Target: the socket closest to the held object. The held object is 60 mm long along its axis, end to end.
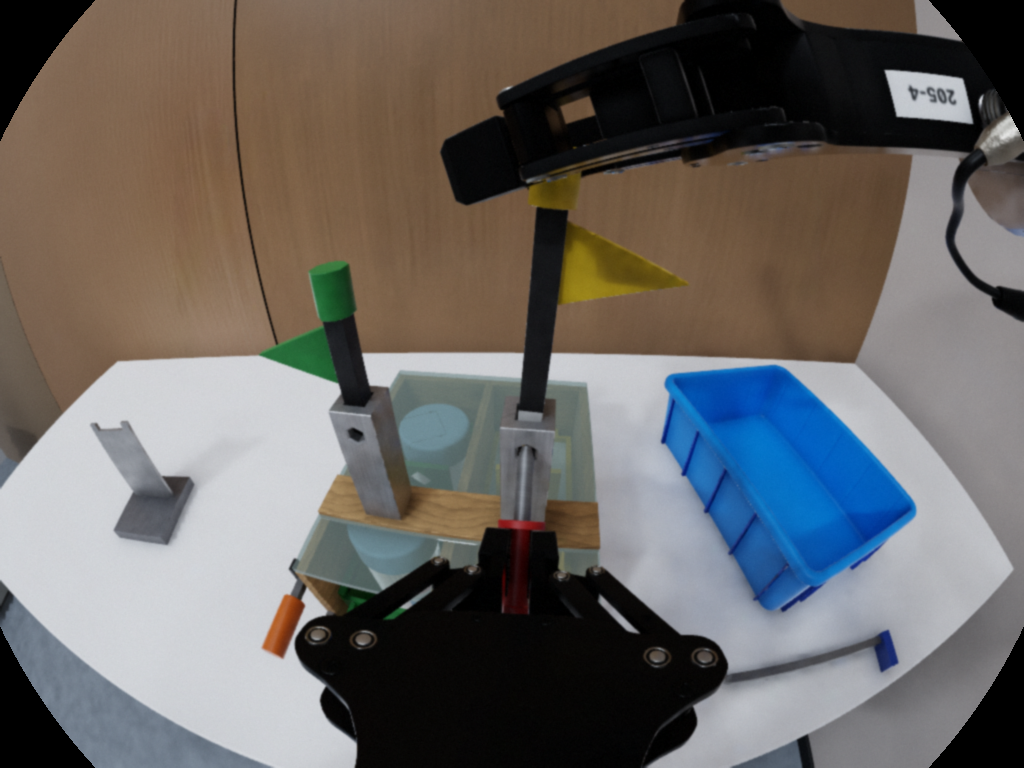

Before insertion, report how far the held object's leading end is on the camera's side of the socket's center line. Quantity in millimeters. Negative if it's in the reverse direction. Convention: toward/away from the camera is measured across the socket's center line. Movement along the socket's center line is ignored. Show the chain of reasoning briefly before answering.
Leading end at (526, 446), socket at (526, 453)
Gap along the axis ≈ 2.8 mm
Pushed straight in, it lands at (527, 440)
Its miss has a component of 12.8 px toward the camera
Scale that way ≈ 1.94 px/mm
Offset = 12.8 / 1.94 = 6.6 mm
So: +6.6
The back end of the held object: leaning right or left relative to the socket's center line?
Right
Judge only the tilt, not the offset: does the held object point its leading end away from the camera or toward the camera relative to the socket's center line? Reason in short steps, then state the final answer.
If it were straight, the held object would be seen about 43° from end-on
It's seen about 78° from end-on
Its back end leans 78 - 43 = 35° away from the camera, so its leading end points toward the camera
So: Toward
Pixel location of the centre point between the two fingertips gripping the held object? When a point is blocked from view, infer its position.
(520, 538)
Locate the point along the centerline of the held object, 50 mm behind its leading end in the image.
(517, 585)
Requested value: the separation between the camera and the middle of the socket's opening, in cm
14.8 cm
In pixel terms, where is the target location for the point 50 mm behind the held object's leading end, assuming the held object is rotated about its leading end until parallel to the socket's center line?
(512, 568)
